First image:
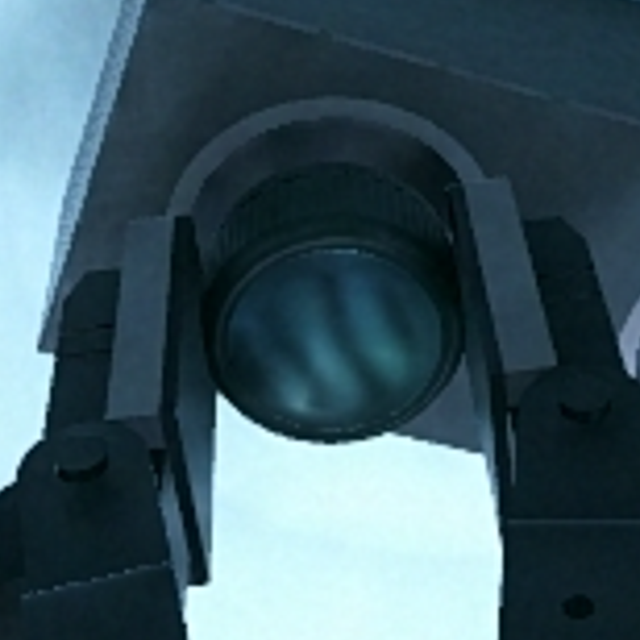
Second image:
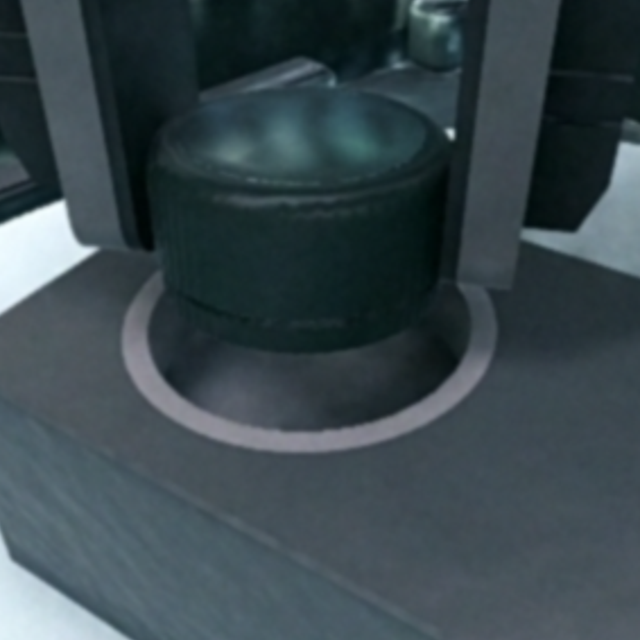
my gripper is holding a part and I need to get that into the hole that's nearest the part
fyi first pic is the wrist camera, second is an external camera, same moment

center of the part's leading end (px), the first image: (330, 269)
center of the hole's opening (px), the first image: (332, 242)
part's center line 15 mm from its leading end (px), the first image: (334, 339)
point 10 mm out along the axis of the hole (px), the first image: (335, 292)
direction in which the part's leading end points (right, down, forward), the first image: [-0.08, -0.48, 0.88]
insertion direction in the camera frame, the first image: [-0.06, -0.55, 0.83]
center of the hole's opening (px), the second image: (309, 317)
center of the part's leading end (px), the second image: (303, 275)
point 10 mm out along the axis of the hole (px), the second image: (305, 238)
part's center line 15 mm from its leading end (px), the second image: (302, 138)
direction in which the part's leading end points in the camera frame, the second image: [-0.01, 0.82, 0.57]
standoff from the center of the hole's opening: 5 mm
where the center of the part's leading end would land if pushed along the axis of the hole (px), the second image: (305, 317)
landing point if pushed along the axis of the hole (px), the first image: (329, 243)
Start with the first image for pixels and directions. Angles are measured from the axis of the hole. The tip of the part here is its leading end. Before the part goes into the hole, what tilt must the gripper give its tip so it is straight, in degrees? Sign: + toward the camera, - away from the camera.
+5°
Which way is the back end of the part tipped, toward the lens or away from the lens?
Toward the lens
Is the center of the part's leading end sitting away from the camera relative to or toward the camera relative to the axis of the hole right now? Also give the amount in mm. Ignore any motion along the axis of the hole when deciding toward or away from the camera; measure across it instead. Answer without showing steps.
0 mm
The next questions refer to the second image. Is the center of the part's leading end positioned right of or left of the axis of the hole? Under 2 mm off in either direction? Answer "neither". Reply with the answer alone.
neither
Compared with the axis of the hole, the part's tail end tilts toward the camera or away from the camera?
away
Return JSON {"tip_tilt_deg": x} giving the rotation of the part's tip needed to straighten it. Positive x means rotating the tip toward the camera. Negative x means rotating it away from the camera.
{"tip_tilt_deg": -5}
